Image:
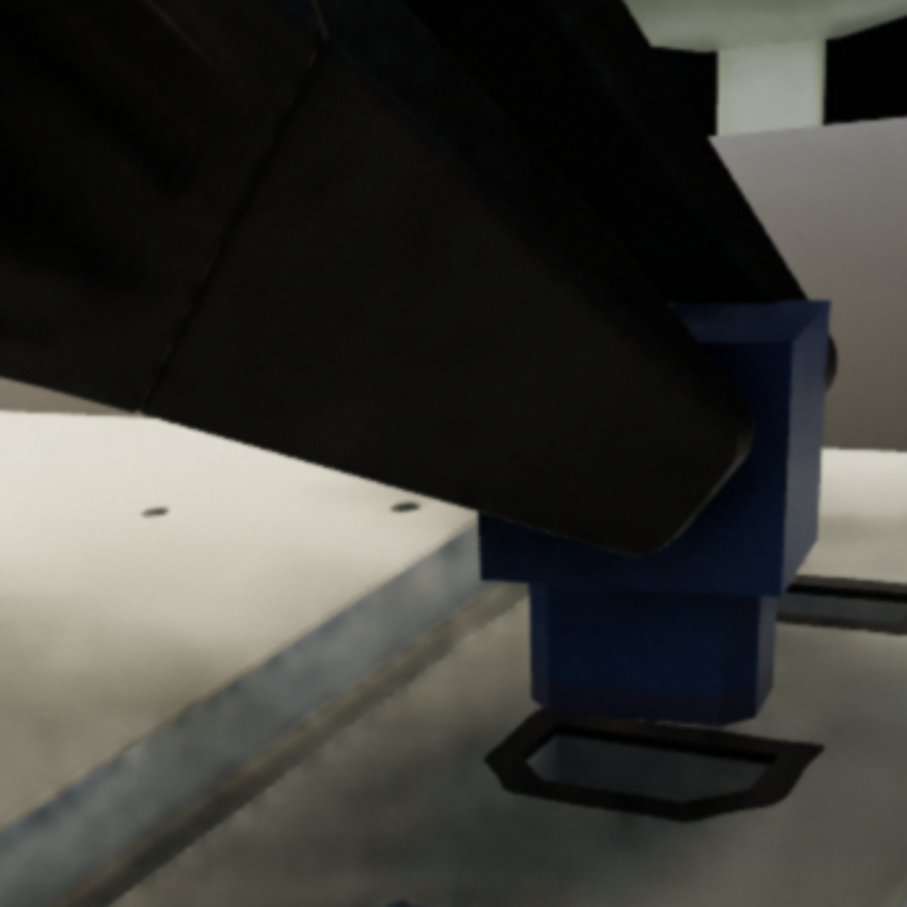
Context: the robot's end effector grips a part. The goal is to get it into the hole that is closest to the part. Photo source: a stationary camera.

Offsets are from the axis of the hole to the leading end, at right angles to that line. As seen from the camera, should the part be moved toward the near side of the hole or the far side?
far

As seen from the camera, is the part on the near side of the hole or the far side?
near

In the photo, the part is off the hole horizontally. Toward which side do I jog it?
The left side
